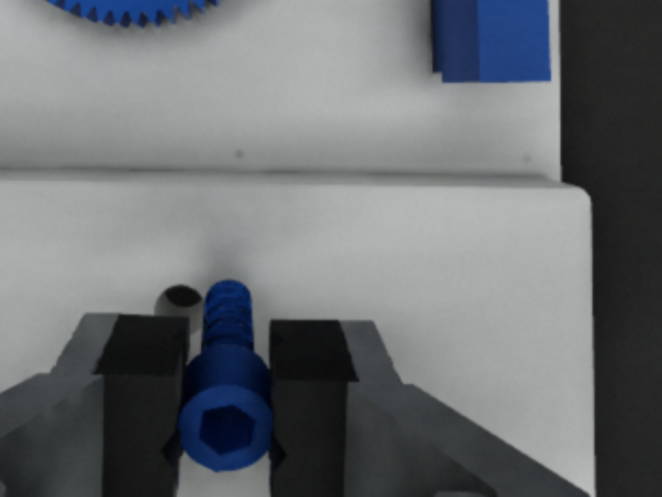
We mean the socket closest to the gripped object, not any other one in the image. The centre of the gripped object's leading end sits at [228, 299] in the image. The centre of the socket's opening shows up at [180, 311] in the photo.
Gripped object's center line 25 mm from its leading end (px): [226, 409]
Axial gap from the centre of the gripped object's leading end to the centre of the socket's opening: 2.5 mm
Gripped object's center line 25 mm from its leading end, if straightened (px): [229, 368]
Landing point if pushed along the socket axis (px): [227, 294]

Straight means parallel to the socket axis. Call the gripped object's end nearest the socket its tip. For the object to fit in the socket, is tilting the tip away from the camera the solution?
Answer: Yes

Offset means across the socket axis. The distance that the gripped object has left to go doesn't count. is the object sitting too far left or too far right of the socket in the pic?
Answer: too far right

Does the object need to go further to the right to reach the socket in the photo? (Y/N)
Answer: N

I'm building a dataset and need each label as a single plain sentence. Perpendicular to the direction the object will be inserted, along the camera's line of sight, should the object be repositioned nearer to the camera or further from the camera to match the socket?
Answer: It should be repositioned further from the camera.

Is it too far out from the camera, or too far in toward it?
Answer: Too far in toward the camera, 3.7 mm.
